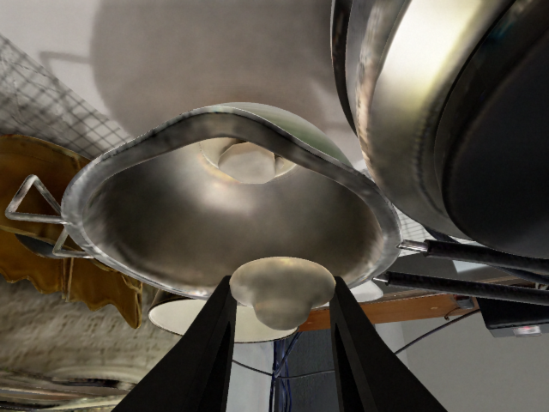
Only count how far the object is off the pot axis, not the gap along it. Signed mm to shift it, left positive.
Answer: 17.0 mm
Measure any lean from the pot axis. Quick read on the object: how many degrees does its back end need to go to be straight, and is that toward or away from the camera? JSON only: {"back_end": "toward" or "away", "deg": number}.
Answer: {"back_end": "away", "deg": 2}
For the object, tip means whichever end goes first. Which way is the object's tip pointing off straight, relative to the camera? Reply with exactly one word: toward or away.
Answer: away
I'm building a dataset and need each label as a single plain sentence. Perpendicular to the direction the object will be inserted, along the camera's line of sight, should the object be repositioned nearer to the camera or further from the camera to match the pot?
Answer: It should be repositioned further from the camera.
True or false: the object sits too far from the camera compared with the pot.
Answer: False
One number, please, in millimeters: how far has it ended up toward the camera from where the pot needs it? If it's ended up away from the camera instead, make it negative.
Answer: +13.4 mm
